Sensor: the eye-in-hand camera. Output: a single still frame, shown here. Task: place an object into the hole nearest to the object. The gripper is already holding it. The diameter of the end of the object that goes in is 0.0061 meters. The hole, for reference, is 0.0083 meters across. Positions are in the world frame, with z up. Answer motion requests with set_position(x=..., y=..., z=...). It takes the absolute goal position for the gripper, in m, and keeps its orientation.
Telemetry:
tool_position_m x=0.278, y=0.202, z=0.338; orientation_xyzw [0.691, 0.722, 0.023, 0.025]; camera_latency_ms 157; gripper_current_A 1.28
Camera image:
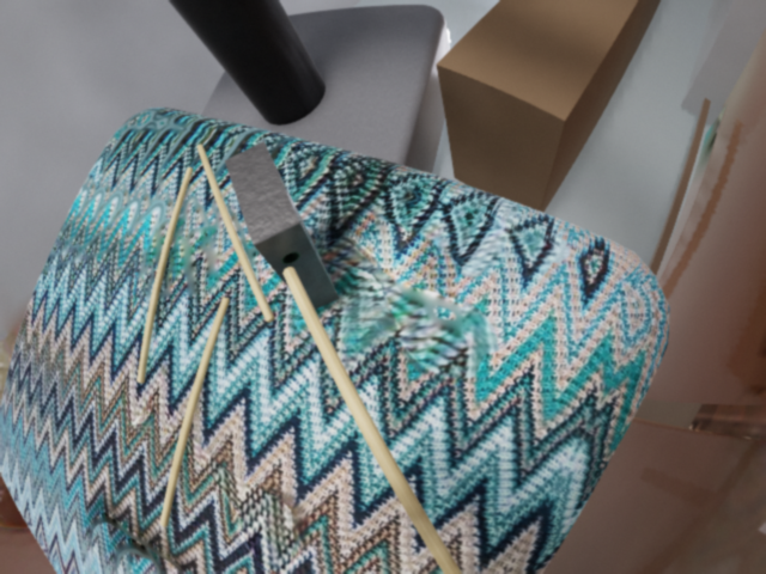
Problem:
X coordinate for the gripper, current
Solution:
0.278
